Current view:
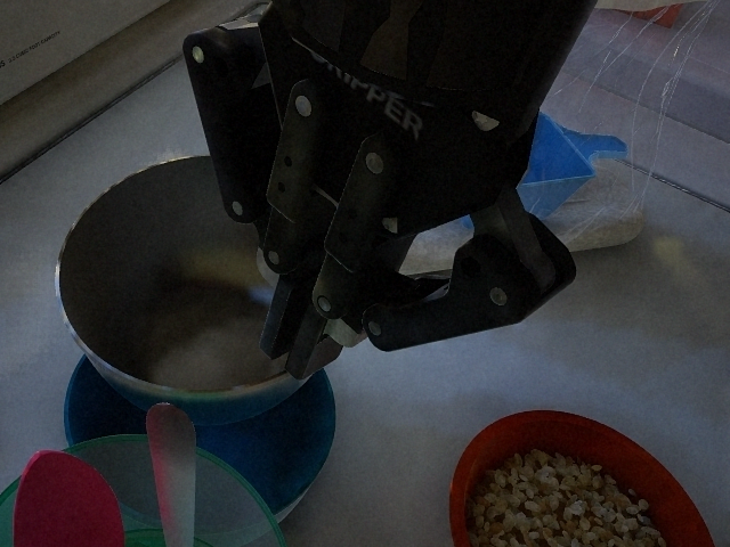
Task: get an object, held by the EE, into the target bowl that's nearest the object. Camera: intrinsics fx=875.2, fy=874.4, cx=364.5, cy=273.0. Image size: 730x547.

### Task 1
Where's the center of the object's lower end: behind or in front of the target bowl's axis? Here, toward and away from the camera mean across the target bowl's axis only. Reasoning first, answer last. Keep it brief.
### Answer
Lower end at (213, 344), target bowl at (204, 402)
Gap along the axis ≈ 11.0 mm
Pushed straight in, it lands at (212, 360)
Its miss has a component of 42.5 px away from the viewer
Scale that way ≈ 1.96 px/mm
Offset = 42.5 / 1.96 = 21.7 mm
Final answer: Behind
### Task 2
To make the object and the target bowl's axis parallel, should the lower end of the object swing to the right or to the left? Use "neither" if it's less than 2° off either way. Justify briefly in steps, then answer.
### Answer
Lower end at (213, 344)
50 mm back along its center line: (201, 264)
If it were straight, that would be at (221, 260)
The difference has a component of 20.1 px to the left
At about 2.72 px/mm, that's 20.1 / 2.72 = 7.4 mm
Its tail end leans asin(7.4 / 50) = 9° that way, so its lower end points to the right
Final answer: Left
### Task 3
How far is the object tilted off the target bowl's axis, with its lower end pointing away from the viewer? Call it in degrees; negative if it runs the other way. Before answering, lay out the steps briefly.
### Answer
Lower end at (213, 344)
50 mm back along its center line: (201, 264)
If it were straight, that would be at (221, 260)
The difference has a component of 4.7 px toward the viewer
At about 1.93 px/mm, that's 4.7 / 1.93 = 2.4 mm
Its tail end leans asin(2.4 / 50) = 3° that way, so its lower end points away from the viewer
Final answer: 3
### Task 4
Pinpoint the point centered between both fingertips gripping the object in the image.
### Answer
(299, 352)
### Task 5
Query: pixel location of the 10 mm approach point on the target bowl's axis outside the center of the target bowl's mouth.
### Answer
(206, 388)
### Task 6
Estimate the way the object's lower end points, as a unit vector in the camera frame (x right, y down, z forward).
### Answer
[-0.04, 0.65, 0.76]
